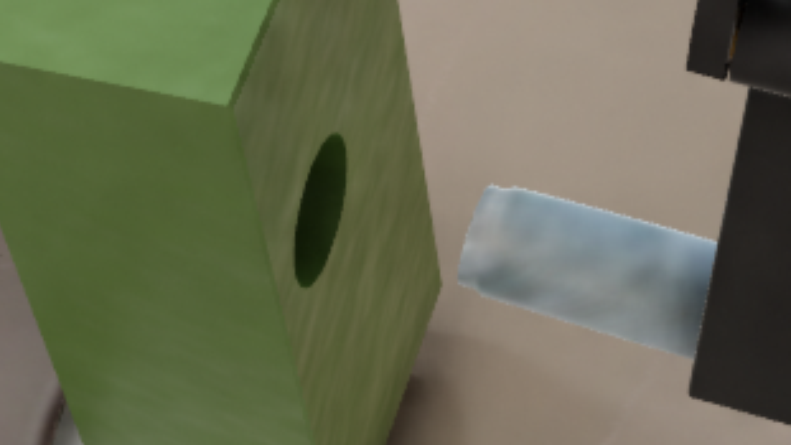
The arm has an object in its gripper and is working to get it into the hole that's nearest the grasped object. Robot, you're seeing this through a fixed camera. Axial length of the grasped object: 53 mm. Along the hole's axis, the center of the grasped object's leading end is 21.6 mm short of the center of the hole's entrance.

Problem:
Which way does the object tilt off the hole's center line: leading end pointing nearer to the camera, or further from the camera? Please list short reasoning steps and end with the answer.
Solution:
If it were straight, the object would be seen about 77° from end-on
It's seen about 82° from end-on
Its back end leans 82 - 77 = 5° further from the camera, so its leading end points nearer to the camera
Final answer: Nearer

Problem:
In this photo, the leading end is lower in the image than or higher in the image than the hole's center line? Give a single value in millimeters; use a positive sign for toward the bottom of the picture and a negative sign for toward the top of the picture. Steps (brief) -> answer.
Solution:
Leading end at (470, 233), hole at (321, 210)
Gap along the axis ≈ 21.6 mm
Pushed straight in, it lands at (319, 202)
Its miss has a component of 7.3 px toward the top of the picture
Scale that way ≈ 7.3 px/mm
Offset = 7.3 / 7.3 = 1.0 mm
Final answer: -1.0

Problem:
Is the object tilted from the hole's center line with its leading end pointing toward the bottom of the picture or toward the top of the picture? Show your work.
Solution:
Leading end at (470, 233)
30 mm back along its center line: (686, 295)
If it were straight, that would be at (689, 278)
The difference has a component of 17.5 px toward the bottom of the picture
At about 7.58 px/mm, that's 17.5 / 7.58 = 2.3 mm
Its back end leans asin(2.3 / 30) = 4° that way, so its leading end points toward the top of the picture
Final answer: Up
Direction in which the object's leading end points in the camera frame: [-0.94, -0.27, 0.21]
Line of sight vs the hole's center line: 74°
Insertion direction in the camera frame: [-0.94, -0.19, 0.28]
